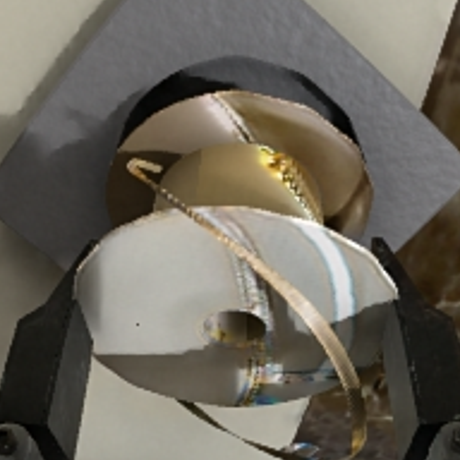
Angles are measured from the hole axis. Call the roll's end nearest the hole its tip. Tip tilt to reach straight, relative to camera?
20° away from the camera.

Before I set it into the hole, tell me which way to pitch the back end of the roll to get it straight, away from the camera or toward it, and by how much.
Toward the camera by 20°
